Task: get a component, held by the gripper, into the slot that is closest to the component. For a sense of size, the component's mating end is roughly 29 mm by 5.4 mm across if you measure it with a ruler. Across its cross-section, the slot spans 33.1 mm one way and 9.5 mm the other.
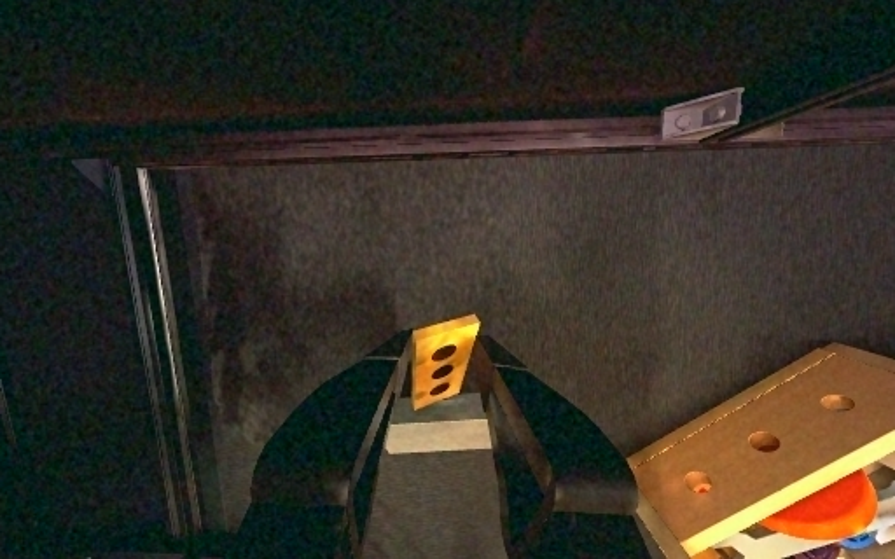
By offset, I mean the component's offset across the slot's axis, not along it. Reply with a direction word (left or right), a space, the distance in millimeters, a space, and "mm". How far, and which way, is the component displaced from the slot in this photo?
left 2.1 mm
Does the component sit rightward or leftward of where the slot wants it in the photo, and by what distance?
Leftward, 2.1 mm
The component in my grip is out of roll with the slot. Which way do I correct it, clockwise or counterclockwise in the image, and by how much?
Clockwise, by 23°.
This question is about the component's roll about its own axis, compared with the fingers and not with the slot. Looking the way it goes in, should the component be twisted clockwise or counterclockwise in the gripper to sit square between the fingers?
It should be twisted clockwise in the gripper.
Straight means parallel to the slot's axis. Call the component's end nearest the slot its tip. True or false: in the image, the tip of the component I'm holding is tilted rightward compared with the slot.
False
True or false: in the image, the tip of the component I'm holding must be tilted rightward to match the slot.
True
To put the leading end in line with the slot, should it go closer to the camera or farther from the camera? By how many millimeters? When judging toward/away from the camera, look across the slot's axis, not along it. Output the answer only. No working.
5.0 mm farther
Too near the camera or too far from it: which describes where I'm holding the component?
Too near the camera.
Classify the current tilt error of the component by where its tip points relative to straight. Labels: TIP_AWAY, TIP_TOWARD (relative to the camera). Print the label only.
TIP_AWAY
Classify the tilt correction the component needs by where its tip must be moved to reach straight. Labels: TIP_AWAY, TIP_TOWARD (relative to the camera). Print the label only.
TIP_TOWARD
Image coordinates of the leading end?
[435, 397]
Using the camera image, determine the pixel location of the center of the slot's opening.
[441, 407]
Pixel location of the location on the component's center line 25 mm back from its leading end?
[439, 377]
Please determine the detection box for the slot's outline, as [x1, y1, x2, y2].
[416, 398, 466, 415]
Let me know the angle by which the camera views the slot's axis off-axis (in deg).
26
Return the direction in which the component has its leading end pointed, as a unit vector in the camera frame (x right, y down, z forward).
[-0.10, 0.71, 0.70]
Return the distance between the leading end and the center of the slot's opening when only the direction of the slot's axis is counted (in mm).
23.6
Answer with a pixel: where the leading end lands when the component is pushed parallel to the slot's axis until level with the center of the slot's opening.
[439, 415]
